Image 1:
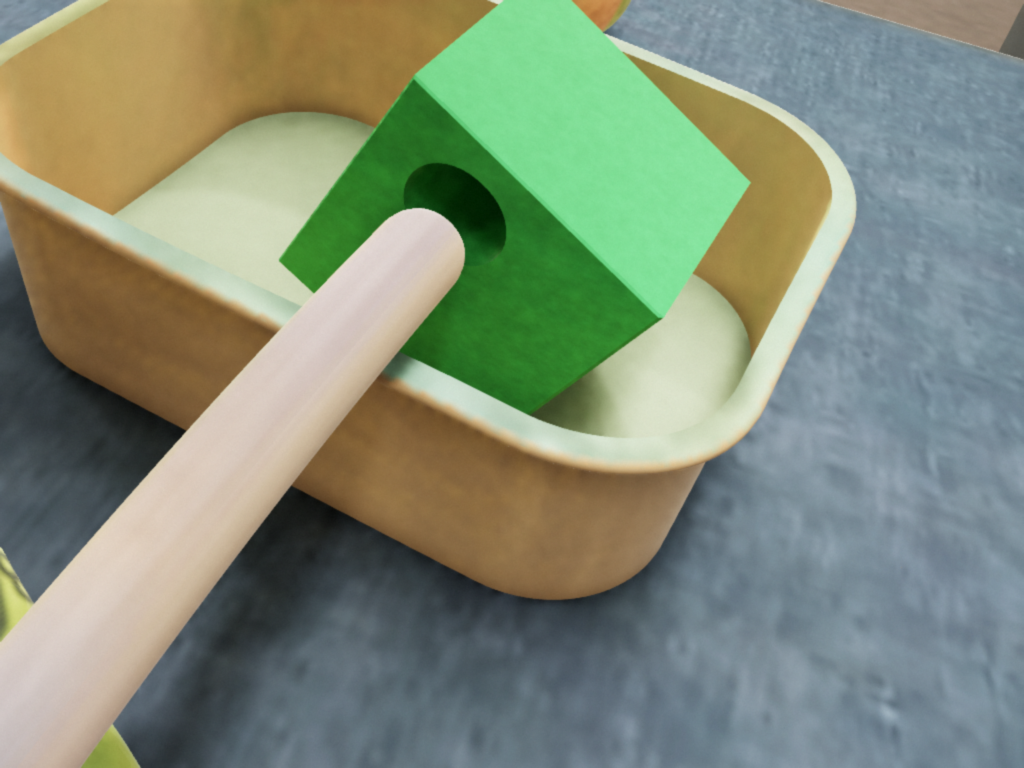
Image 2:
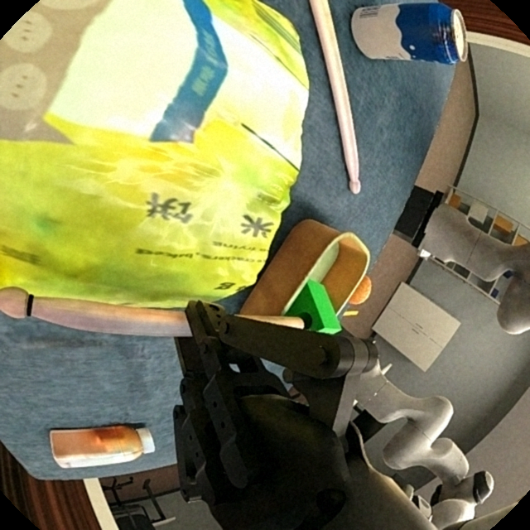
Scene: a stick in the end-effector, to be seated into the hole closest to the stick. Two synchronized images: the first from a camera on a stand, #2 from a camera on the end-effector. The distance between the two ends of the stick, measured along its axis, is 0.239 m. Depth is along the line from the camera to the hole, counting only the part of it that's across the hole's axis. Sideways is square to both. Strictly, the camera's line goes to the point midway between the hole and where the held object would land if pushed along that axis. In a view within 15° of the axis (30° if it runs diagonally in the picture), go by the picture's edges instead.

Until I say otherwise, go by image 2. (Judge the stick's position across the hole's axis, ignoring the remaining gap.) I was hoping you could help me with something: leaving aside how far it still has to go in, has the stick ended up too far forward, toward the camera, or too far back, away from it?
forward
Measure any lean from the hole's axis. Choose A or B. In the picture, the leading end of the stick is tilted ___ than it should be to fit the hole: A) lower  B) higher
B
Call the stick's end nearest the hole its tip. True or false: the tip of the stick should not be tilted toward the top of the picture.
True
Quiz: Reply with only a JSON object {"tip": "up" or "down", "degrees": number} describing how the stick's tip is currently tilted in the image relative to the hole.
{"tip": "up", "degrees": 5}
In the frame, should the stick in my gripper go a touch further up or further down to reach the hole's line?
up
